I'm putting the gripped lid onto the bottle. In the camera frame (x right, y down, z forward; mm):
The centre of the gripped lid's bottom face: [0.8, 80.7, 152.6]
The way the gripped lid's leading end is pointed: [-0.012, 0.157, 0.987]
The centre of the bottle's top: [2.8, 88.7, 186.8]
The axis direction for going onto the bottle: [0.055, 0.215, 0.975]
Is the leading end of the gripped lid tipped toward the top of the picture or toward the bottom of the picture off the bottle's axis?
Up

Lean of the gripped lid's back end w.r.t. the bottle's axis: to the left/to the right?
Right

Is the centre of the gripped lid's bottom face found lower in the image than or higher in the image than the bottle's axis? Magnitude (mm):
0.5 mm higher
